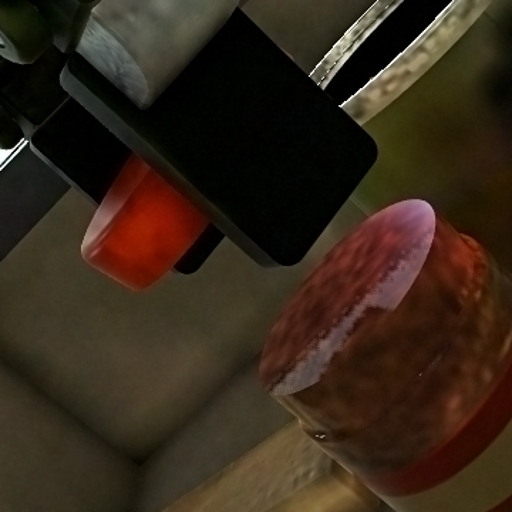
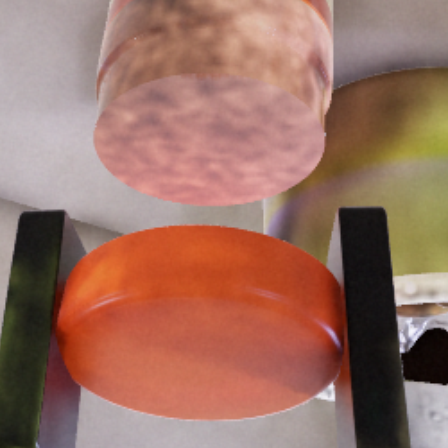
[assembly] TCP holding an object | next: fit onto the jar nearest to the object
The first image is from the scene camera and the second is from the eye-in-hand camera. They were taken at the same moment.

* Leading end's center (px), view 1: (212, 170)
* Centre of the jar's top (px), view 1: (342, 291)
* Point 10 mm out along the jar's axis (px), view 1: (299, 251)
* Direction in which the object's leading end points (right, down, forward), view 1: [0.80, 0.55, 0.24]
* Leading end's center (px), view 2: (202, 307)
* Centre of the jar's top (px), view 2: (207, 148)
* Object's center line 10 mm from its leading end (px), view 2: (199, 365)
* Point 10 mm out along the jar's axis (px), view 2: (205, 198)
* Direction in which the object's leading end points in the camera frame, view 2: [0.06, -0.82, 0.58]
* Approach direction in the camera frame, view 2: [0.05, -0.90, 0.44]
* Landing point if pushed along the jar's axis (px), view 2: (209, 149)
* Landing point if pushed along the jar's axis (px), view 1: (343, 289)
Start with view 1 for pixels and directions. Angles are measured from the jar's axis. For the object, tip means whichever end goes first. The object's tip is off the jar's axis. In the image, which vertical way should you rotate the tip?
Down
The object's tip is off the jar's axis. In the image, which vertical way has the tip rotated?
Up
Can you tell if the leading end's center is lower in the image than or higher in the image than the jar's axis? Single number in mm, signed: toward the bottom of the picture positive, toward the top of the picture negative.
-0.3
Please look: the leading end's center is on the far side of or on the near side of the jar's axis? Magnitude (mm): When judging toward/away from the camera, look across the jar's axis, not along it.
Far side, 0.4 mm
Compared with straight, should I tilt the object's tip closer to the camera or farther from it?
Closer to the camera.
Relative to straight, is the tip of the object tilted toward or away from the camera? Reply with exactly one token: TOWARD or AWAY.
AWAY
